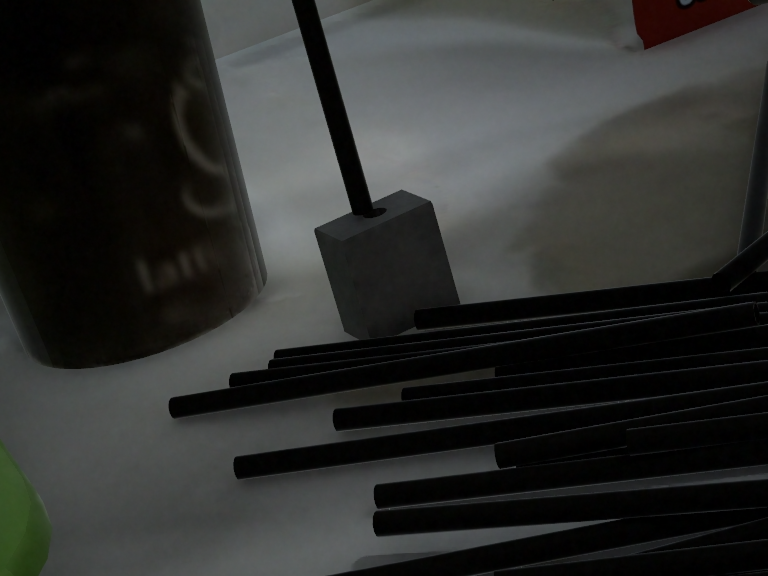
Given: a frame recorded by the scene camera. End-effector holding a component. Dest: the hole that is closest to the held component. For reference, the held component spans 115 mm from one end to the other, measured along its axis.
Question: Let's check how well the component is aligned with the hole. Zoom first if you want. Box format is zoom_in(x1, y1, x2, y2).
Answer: zoom_in(270, 80, 450, 260)
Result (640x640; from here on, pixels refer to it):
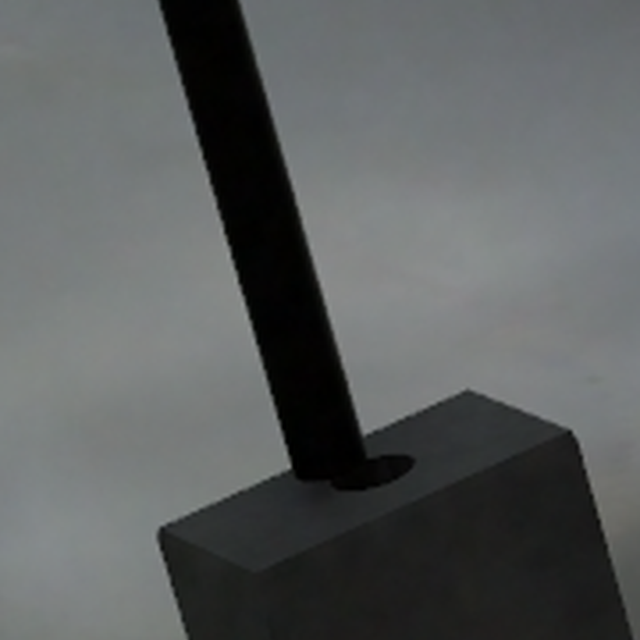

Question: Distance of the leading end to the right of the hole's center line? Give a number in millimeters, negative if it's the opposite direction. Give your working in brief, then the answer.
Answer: Leading end at (331, 465), hole at (372, 472)
Gap along the axis ≈ 0.5 mm
Pushed straight in, it lands at (333, 474)
Its miss has a component of 37.5 px to the left
Scale that way ≈ 18.12 px/mm
Offset = 37.5 / 18.12 = 2.1 mm
So: -2.1

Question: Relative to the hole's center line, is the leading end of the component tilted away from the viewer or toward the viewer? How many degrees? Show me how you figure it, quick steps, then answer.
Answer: If it were straight, the component would be seen about 70° from end-on
It's seen about 69° from end-on
Its top leans 70 - 69 = 1° toward the viewer, so its leading end points away from the viewer
So: away, 1 degree

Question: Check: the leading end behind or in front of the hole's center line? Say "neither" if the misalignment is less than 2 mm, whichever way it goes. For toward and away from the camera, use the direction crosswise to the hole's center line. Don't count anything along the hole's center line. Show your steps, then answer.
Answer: Leading end at (331, 465), hole at (372, 472)
Gap along the axis ≈ 0.5 mm
Pushed straight in, it lands at (333, 474)
Its miss has a component of 9.5 px away from the viewer
Scale that way ≈ 6.16 px/mm
Offset = 9.5 / 6.16 = 1.5 mm
So: neither
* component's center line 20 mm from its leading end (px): (236, 133)
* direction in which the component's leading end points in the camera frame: [0.25, 0.89, 0.38]
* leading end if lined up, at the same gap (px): (370, 464)
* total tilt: 1 degree
